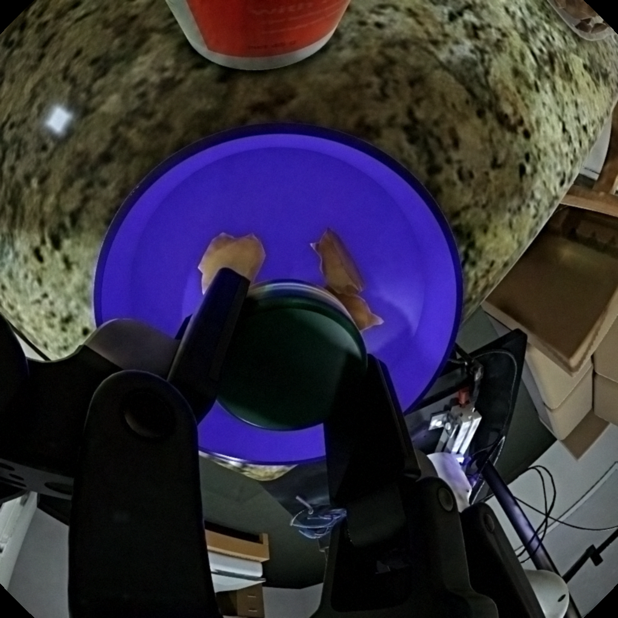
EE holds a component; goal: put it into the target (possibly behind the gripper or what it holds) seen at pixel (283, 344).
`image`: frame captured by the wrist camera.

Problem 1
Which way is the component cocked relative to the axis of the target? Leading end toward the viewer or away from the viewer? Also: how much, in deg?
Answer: away, 1°

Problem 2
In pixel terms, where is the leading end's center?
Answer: [284, 347]

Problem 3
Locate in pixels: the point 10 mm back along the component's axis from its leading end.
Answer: [286, 368]

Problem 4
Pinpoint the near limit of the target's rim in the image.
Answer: [264, 133]

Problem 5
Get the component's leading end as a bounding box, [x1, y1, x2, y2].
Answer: [212, 277, 354, 401]

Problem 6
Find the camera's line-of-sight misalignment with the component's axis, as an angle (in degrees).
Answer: 31°

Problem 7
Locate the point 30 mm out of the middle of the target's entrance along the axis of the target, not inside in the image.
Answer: [293, 424]

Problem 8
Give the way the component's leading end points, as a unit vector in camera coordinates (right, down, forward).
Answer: [-0.13, -0.40, 0.91]

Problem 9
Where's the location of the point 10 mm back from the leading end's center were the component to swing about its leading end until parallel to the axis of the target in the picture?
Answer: [286, 368]

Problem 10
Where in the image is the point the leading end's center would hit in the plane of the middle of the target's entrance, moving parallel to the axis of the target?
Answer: [283, 345]
